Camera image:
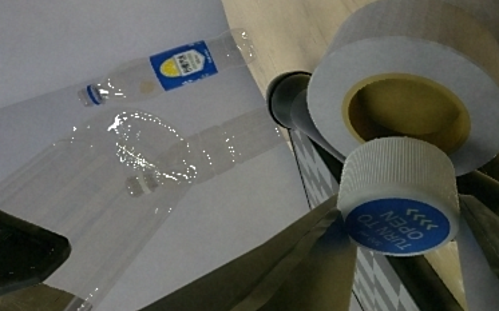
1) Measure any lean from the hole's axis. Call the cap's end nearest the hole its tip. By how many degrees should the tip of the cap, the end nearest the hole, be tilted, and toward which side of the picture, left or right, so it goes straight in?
7° to the right
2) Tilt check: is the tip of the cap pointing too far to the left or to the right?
left
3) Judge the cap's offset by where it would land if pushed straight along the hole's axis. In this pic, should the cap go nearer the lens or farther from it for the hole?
Nearer
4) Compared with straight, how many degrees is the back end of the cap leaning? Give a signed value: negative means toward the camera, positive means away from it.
-4°
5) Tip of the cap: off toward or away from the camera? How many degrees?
Away, 4°
